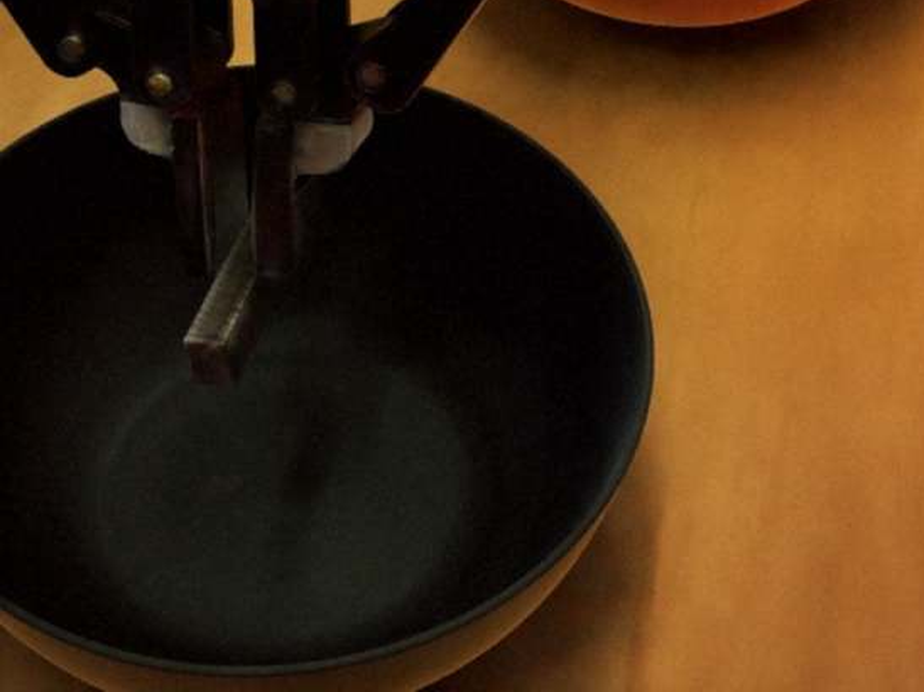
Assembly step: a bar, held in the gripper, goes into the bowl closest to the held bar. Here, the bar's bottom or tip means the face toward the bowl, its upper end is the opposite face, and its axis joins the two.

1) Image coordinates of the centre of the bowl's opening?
(269,329)
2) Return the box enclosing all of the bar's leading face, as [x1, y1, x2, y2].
[194, 202, 319, 389]
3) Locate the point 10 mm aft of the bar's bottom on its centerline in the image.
(252,257)
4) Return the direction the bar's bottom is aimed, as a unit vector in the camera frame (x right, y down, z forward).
[0.05, 0.72, 0.69]
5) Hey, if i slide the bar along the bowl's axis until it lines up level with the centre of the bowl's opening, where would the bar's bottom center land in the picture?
(263,328)
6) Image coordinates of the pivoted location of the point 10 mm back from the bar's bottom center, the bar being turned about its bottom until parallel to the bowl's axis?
(257,261)
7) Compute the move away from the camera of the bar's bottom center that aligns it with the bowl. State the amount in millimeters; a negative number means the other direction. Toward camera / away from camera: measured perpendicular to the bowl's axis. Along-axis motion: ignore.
-0.6
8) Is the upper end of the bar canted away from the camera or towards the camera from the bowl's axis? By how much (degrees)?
away, 7.3°
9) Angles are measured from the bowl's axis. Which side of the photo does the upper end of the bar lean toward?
The left.
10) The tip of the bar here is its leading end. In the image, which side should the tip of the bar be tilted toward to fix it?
Left
